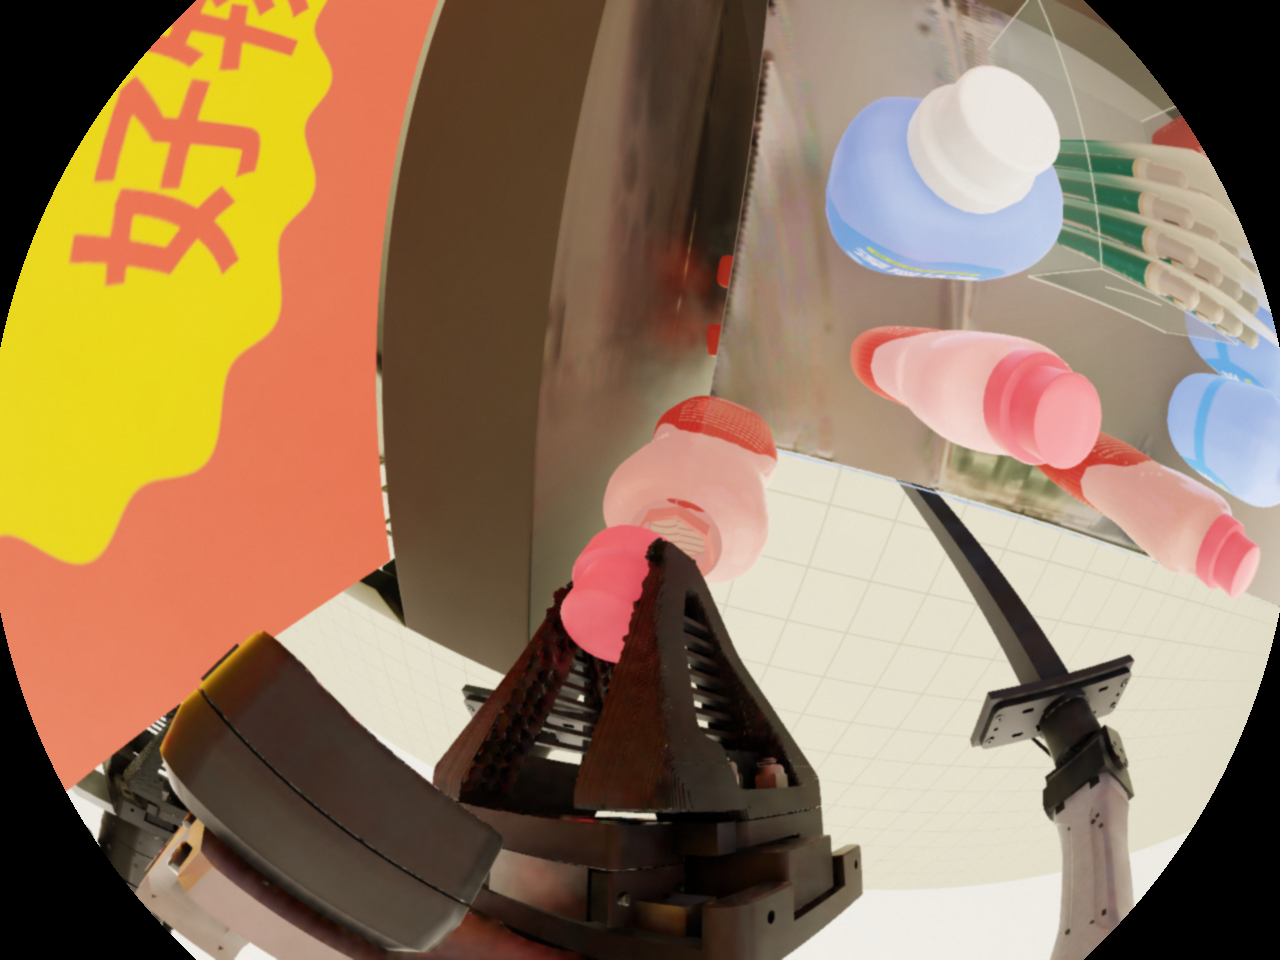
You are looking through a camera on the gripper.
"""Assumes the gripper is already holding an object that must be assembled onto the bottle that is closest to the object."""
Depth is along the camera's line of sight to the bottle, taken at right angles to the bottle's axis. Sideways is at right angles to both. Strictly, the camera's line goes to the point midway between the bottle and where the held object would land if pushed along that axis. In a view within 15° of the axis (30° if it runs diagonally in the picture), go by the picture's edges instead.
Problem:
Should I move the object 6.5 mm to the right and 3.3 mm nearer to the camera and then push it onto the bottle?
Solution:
Not yet. Swing the object's back end 5 degrees nearer to the camera, pivoting on its leading end. Then make that move, and push it straight on.

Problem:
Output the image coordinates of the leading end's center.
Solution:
[636, 574]

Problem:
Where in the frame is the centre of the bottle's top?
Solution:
[668, 554]

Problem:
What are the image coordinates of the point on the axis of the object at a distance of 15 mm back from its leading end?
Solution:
[619, 603]

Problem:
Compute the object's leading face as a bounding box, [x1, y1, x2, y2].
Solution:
[584, 525, 692, 617]

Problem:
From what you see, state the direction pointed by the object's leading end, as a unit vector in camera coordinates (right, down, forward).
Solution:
[0.32, -0.40, 0.86]

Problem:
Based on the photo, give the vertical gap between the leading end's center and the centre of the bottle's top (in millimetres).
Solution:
14.5

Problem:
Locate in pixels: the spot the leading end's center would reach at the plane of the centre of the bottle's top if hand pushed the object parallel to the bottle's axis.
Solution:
[648, 553]

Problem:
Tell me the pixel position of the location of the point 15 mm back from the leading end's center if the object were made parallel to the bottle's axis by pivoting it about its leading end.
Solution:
[621, 600]
